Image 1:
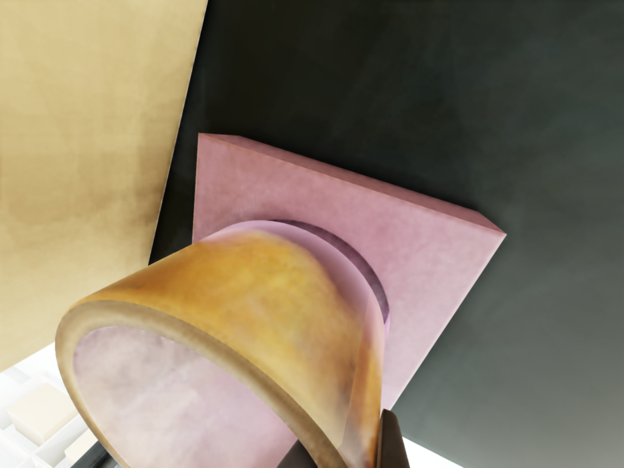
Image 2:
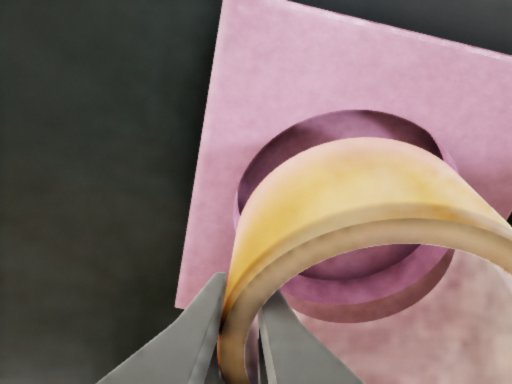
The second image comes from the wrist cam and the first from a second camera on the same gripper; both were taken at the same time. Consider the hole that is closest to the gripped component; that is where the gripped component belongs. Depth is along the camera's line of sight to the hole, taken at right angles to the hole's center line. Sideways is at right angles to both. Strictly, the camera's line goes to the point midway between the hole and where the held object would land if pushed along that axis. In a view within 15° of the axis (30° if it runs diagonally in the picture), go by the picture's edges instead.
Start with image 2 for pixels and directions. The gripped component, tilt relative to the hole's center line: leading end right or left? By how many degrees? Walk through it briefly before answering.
Leading end at (353, 249)
30 mm back along its center line: (371, 311)
If it were straight, that would be at (371, 312)
The difference has a component of 0.9 px right
At about 3.6 px/mm, that's 0.9 / 3.6 = 0.2 mm
Its back end leans asin(0.2 / 30) = 0° that way
Final answer: 0°
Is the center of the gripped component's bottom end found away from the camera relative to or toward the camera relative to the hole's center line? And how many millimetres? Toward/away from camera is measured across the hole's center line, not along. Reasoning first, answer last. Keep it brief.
Image 2: leading end at (353, 249), hole at (345, 220)
Image 1: leading end at (277, 318), hole at (292, 308)
Let g be the gap along the axis, d the offset away from image 2's camera, and s the offset to the right in image 2
s ≈ -0.1 mm
In image 2 it looks 10.7 mm out along the axis: 0.54 g + 0.84 d = 10.7
In image 1 it looks 6.4 mm out along the axis: 0.68 g - 0.53 d + 0.51 s = 6.4
Solving: g = 12.9 mm, d = 4.4 mm
Final answer: 4.4 mm away
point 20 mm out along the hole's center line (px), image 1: (272, 339)
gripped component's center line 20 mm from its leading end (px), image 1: (251, 357)
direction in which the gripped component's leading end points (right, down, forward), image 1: [0.31, -0.34, 0.89]
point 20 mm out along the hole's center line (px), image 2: (354, 251)
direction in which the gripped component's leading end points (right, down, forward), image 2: [0.05, -0.45, 0.89]
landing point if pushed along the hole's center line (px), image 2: (347, 229)
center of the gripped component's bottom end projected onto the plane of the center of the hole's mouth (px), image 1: (290, 300)
